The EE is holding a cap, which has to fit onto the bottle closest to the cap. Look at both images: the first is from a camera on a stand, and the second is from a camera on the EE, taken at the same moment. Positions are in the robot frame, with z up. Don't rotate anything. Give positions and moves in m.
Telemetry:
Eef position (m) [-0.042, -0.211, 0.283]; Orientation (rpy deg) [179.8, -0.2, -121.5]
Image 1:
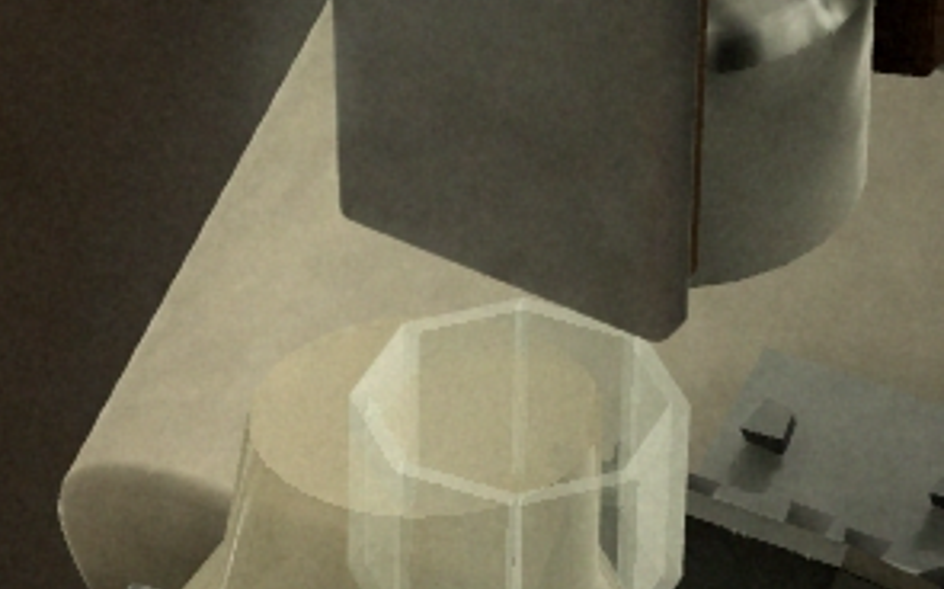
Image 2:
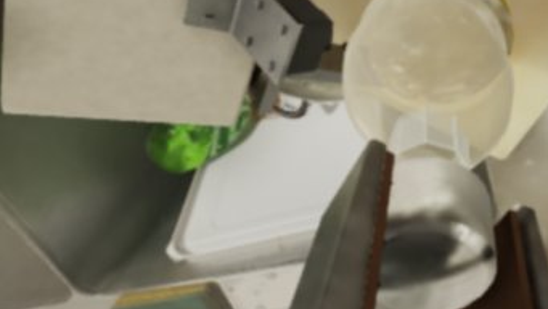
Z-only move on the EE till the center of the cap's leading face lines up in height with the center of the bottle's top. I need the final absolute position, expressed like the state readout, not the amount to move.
[-0.042, -0.211, 0.261]
